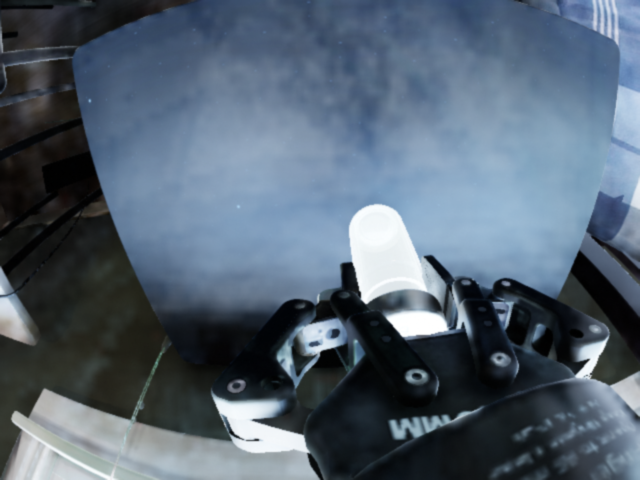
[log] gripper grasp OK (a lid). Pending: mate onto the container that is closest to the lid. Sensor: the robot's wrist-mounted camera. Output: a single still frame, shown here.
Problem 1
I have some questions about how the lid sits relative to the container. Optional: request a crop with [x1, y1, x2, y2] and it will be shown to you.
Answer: [310, 220, 450, 360]
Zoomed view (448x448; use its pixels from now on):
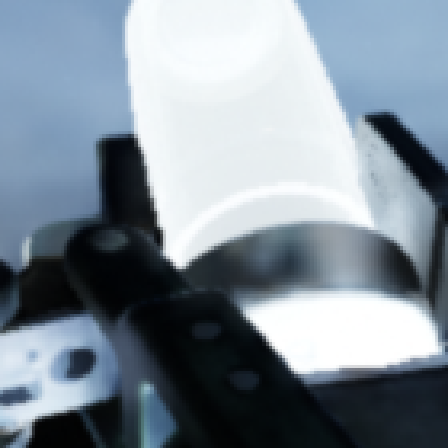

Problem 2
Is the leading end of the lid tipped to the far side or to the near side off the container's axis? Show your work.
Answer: If it were straight, the lid would be seen about 48° from end-on
It's seen about 54° from end-on
Its rear end leans 54 - 48 = 6° to the far side, so its leading end points to the near side
Final answer: near side

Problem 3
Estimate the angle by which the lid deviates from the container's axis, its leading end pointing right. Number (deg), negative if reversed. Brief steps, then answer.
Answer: Leading end at (283, 315)
10 mm back along its center line: (295, 366)
If it were straight, that would be at (293, 362)
The difference has a component of 0.7 px right
At about 6.66 px/mm, that's 0.7 / 6.66 = 0.1 mm
Its rear end leans asin(0.1 / 10) = 1° that way, so its leading end points left
Final answer: -1

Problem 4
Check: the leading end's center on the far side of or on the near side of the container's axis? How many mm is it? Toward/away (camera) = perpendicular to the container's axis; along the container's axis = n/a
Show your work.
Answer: Leading end at (283, 315), container at (273, 268)
Gap along the axis ≈ 16.9 mm
Pushed straight on, it lands at (266, 243)
Its miss has a component of 26.5 px to the near side
Scale that way ≈ 4.1 px/mm
Offset = 26.5 / 4.1 = 6.5 mm
Final answer: near side, 6.5 mm

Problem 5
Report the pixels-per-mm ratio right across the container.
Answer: 5.7

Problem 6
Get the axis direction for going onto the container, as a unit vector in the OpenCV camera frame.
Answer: [0.03, -0.52, 0.85]

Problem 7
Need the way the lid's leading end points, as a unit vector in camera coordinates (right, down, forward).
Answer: [-0.01, -0.60, 0.80]

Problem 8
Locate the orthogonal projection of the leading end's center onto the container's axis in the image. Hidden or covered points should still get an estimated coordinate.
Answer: (289, 340)
